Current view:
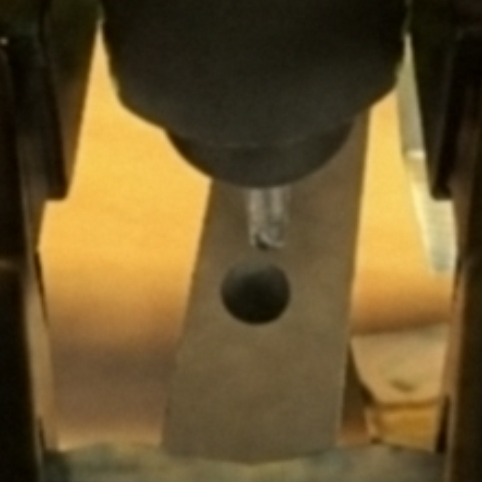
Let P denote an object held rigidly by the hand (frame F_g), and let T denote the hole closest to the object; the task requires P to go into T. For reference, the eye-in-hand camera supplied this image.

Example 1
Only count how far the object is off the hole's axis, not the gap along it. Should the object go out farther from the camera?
No
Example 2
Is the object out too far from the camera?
Yes
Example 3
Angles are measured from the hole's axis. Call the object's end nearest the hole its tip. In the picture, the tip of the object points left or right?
right
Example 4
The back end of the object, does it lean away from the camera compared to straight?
No
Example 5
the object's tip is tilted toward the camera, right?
no
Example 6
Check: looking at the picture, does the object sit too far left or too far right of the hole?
Too far right
